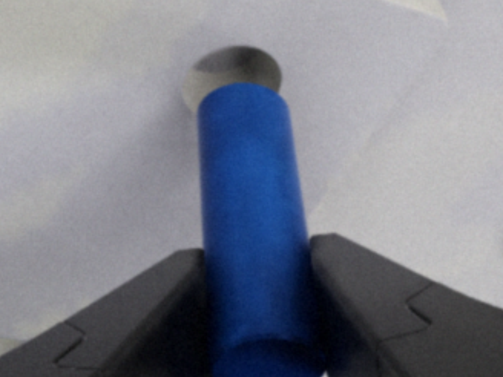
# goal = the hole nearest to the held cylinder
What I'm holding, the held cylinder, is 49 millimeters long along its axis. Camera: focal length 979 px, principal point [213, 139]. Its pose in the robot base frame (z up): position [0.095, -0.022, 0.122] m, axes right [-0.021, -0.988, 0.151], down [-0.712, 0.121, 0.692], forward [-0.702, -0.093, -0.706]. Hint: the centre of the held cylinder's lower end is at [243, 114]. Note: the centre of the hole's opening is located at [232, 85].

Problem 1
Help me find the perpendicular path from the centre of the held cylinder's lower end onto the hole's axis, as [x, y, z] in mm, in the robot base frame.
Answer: [-1.9, 0.3, 0.0]
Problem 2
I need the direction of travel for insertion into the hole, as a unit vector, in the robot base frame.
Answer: [0.00, 0.00, -1.00]
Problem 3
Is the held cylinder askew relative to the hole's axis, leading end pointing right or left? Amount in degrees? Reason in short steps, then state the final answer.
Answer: Leading end at [243, 114]
30 mm back along its center line: [256, 256]
If it were straight, that would be at [279, 254]
The difference has a component of 22.6 px left
At about 6.89 px/mm, that's 22.6 / 6.89 = 3.3 mm
Its rear end leans asin(3.3 / 30) = 6° that way, so its leading end points right
=> Right, 6°
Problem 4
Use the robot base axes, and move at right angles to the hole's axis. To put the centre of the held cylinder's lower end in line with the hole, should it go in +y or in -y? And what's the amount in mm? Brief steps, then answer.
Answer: Move right ≈ -0.6 mm, along [0.18, -0.98, 0.00]
Move away from the camera ≈ 1.8 mm, along [-0.98, -0.18, 0.00]
y: -0.6 × -0.98 + 1.8 × -0.18 = 0.3 mm
=> +y, 0.3 mm
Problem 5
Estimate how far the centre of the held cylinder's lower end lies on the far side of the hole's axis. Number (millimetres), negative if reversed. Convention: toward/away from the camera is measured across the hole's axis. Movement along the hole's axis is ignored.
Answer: -1.8
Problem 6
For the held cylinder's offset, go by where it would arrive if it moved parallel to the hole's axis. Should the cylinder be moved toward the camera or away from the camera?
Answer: away from the camera
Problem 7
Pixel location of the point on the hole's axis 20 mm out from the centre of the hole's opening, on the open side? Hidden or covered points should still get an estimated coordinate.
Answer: [252, 166]
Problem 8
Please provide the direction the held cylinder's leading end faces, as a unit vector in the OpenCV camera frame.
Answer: [-0.04, -0.70, 0.71]
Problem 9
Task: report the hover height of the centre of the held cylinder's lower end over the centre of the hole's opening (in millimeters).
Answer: 9.8 mm
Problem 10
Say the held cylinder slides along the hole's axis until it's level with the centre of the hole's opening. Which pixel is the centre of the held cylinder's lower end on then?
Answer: [233, 77]
